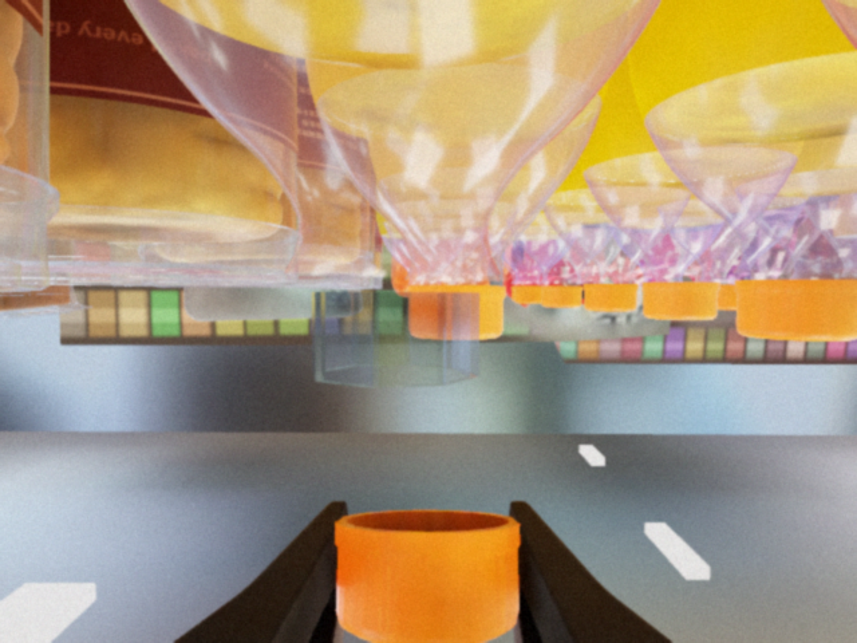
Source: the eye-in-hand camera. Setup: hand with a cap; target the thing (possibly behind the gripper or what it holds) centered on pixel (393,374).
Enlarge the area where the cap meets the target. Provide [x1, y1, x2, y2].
[230, 173, 700, 643]
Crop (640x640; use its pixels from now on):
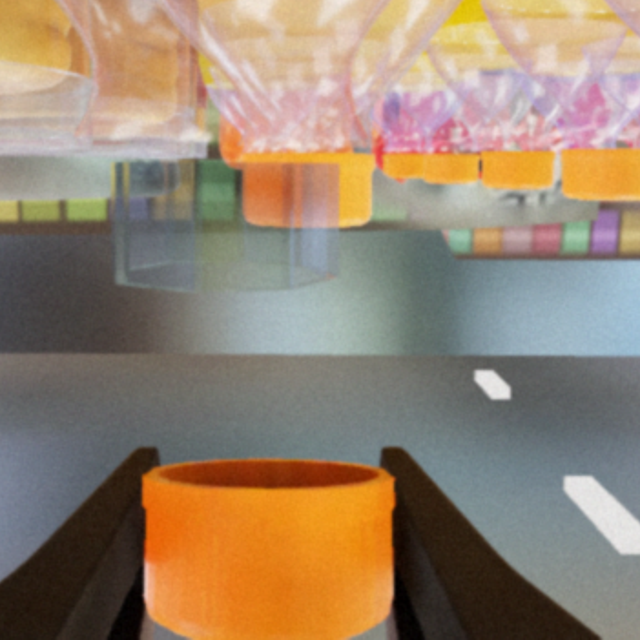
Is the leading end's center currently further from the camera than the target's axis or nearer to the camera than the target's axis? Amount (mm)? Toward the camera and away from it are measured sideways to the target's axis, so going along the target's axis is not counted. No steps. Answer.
8.3 mm further
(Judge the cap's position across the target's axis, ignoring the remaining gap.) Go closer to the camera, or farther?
Closer.
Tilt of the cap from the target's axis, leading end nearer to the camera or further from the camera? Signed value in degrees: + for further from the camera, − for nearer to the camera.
+15
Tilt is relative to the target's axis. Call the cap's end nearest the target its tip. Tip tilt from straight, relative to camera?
15° away from the camera.
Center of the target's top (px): (222, 274)
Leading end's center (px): (268, 472)
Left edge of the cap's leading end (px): (143, 472)
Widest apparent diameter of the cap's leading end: 253 px
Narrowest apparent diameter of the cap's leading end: 32 px
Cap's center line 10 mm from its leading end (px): (268, 557)
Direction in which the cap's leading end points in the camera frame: [0.00, -0.98, 0.20]
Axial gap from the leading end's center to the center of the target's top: 26.4 mm
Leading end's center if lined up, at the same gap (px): (222, 500)
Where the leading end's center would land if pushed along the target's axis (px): (270, 264)
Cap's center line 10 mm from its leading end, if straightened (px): (268, 550)
